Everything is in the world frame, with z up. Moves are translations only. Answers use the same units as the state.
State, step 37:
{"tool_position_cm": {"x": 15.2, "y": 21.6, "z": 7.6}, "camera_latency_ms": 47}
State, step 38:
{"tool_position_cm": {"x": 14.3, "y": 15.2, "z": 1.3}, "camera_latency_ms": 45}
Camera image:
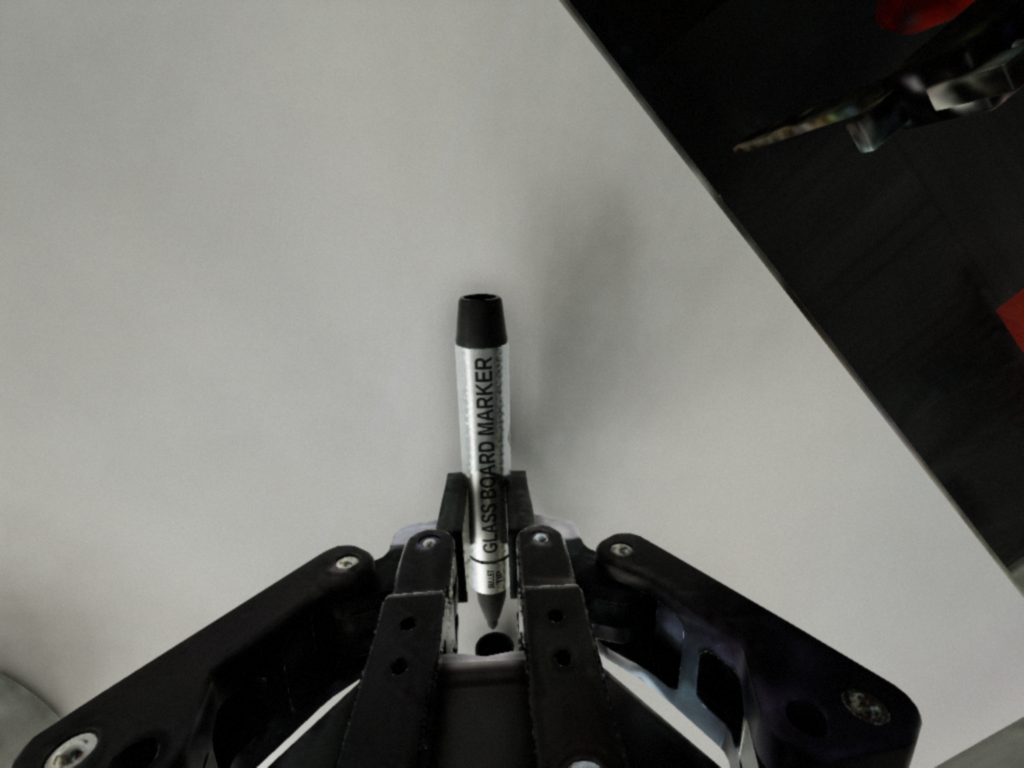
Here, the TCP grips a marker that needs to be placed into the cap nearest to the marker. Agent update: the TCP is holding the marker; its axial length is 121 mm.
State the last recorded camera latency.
45 ms
